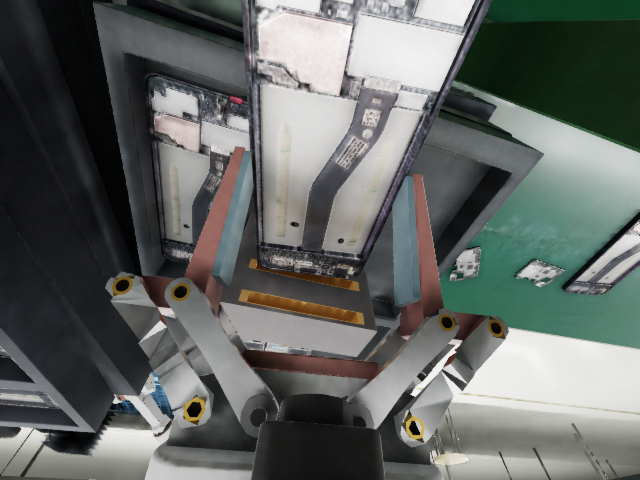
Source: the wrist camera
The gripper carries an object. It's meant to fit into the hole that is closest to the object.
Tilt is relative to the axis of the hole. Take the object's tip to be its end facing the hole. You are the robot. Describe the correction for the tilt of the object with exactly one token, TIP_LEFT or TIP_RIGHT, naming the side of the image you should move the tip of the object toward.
TIP_LEFT

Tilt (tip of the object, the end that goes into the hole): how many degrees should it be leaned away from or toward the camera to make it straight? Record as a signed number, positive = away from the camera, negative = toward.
-12.0°

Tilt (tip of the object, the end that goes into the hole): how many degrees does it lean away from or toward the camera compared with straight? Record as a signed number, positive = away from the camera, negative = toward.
12.0°
